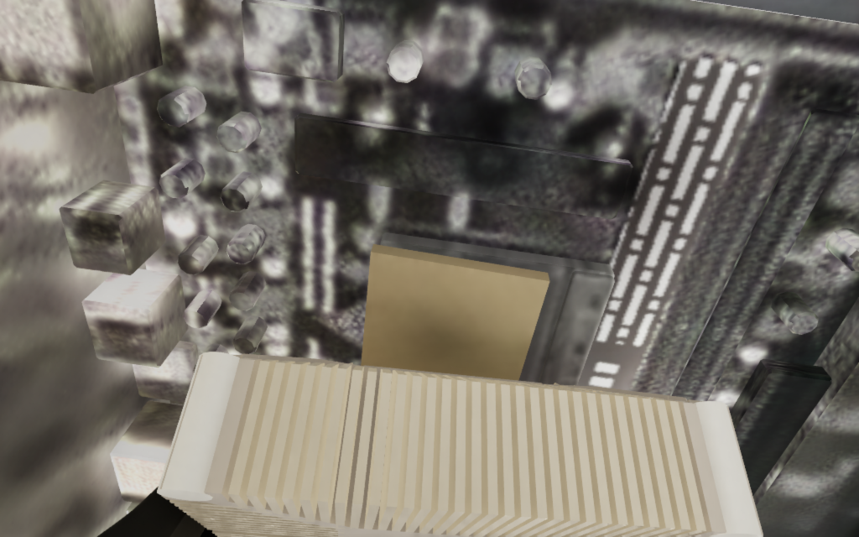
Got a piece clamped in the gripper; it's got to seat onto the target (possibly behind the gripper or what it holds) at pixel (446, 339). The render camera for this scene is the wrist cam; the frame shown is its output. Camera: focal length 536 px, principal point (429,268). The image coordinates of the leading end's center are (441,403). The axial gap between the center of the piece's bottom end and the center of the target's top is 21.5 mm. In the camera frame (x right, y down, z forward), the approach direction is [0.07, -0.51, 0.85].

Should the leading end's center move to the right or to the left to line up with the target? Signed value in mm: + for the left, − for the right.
-0.1

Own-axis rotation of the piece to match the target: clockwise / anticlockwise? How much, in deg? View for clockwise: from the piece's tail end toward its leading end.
1 deg anticlockwise

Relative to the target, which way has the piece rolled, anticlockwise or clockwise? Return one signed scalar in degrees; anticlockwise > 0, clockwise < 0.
-1

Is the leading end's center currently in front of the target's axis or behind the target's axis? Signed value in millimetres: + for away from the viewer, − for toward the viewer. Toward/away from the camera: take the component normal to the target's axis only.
-0.8

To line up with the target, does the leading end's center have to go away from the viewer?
yes

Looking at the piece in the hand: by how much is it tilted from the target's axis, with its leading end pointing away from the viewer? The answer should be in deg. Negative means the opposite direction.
-25

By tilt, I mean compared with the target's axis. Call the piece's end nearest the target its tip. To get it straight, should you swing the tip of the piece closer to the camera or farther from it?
farther

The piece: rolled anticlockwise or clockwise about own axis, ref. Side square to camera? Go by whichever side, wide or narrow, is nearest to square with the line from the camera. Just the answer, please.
clockwise

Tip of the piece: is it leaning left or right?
Left.
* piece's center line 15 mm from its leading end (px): (438,481)
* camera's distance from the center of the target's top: 12.8 cm
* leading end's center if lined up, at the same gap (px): (441,405)
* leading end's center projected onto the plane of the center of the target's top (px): (445,336)
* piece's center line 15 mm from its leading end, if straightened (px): (436,464)
